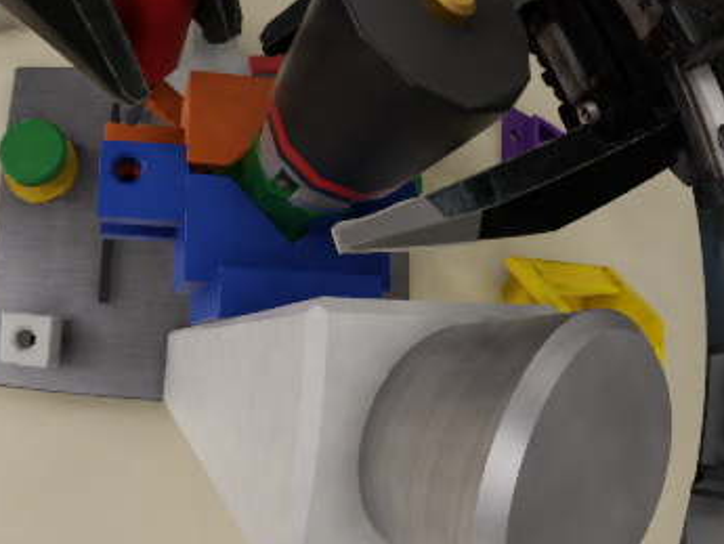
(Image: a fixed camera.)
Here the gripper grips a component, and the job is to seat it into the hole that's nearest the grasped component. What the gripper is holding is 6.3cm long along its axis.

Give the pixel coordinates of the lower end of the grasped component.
(130,122)

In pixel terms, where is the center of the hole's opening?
(128,168)

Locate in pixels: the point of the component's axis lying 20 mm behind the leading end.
(136,85)

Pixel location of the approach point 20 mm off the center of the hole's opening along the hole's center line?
(127,140)

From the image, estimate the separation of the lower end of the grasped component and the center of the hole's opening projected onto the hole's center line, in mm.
7.5

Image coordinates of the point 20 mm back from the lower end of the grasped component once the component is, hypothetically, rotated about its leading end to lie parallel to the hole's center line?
(129,87)

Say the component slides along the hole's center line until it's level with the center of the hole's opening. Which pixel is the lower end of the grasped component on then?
(130,133)

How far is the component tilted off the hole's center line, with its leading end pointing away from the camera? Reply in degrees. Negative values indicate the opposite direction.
-1

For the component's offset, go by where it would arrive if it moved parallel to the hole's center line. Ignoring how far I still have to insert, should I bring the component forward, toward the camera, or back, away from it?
I should bring it forward.

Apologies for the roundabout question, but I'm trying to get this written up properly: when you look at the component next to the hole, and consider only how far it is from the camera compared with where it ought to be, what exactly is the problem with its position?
It's too far from the camera

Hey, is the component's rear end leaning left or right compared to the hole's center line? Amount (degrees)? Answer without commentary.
4 deg right

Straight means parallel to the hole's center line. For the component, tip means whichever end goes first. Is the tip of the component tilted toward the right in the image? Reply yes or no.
no
